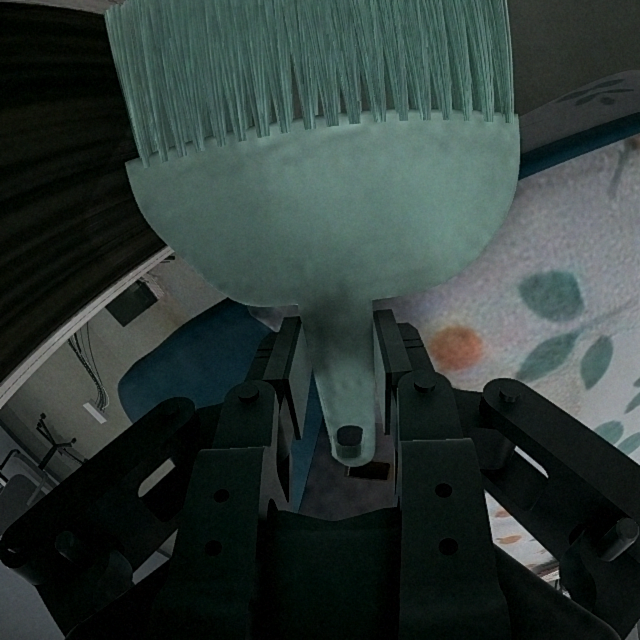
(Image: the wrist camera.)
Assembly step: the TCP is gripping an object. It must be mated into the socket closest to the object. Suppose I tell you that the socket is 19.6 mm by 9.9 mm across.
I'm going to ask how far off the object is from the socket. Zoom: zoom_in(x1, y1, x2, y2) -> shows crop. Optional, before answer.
zoom_in(260, 340, 430, 510)
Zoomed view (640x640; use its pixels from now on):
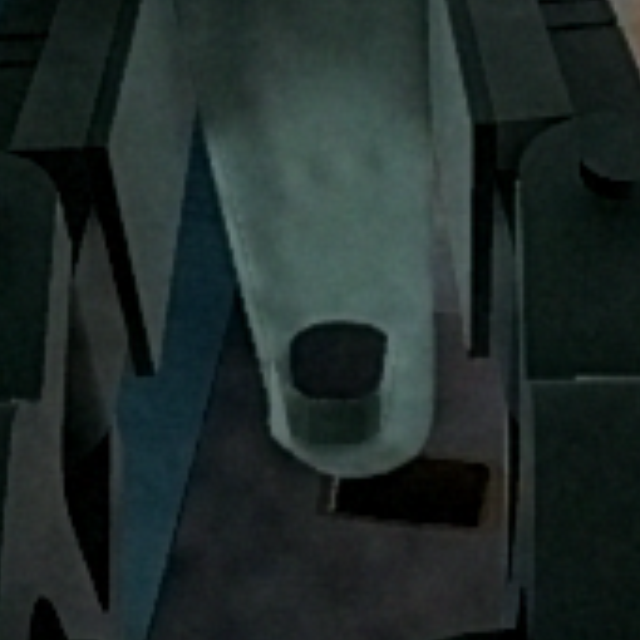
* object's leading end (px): (359, 455)
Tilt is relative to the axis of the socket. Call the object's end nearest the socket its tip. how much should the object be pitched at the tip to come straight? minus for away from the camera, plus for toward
-4°
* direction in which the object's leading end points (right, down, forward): [0.13, 0.88, 0.46]
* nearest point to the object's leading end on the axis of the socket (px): (419, 454)
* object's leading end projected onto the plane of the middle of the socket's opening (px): (355, 489)
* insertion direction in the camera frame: [0.02, 0.84, 0.55]
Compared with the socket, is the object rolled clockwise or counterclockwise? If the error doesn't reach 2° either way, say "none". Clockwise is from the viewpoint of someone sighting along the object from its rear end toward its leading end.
counterclockwise
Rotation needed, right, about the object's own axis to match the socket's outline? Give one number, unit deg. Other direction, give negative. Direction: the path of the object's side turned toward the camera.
-7
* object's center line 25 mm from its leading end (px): (345, 313)
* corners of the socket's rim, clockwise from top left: (340, 447), (492, 463), (487, 529), (329, 512)
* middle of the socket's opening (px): (412, 488)
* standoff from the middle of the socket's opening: 8 mm
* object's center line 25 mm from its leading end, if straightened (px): (374, 329)
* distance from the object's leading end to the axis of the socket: 7 mm
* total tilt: 9°
